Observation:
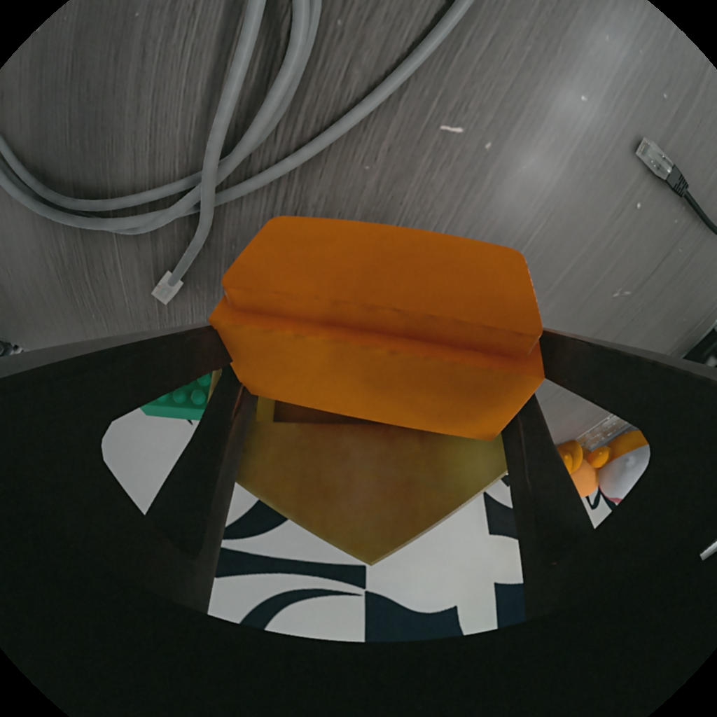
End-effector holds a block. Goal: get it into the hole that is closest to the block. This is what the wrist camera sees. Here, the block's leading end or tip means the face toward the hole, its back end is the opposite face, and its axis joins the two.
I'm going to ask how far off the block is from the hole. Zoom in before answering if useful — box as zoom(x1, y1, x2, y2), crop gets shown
zoom(240, 180, 650, 590)
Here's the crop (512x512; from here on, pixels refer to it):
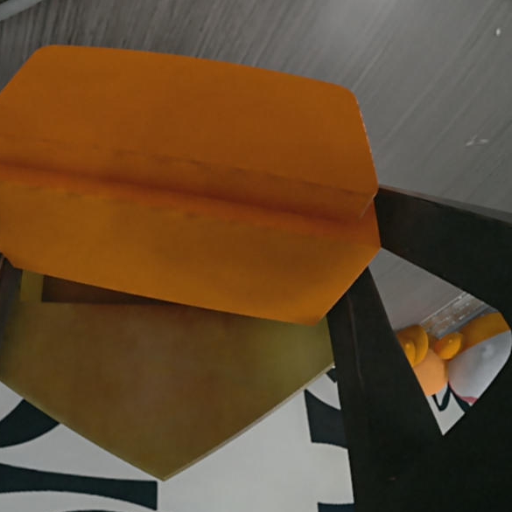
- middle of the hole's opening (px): (161, 233)
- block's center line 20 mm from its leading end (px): (177, 165)
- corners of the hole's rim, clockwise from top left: (36, 172), (278, 176), (299, 301), (19, 301)
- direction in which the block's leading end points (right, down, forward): [0.00, 0.60, 0.80]
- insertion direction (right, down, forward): [-0.03, 0.45, 0.90]
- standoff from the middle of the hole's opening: 10.8 mm
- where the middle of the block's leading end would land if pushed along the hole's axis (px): (168, 249)
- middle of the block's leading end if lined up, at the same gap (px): (163, 213)
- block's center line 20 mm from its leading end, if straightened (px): (180, 181)
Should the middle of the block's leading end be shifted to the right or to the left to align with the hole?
left
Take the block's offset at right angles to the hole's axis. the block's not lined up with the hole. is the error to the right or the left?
to the right
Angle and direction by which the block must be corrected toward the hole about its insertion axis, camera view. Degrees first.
13° counterclockwise
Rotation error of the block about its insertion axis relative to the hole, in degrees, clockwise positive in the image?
+13
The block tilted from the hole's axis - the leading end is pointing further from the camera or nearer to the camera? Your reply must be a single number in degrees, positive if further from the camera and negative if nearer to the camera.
-10
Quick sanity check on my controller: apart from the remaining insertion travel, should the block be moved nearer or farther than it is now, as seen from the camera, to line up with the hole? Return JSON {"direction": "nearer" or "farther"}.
{"direction": "farther"}
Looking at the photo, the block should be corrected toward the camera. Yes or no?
No
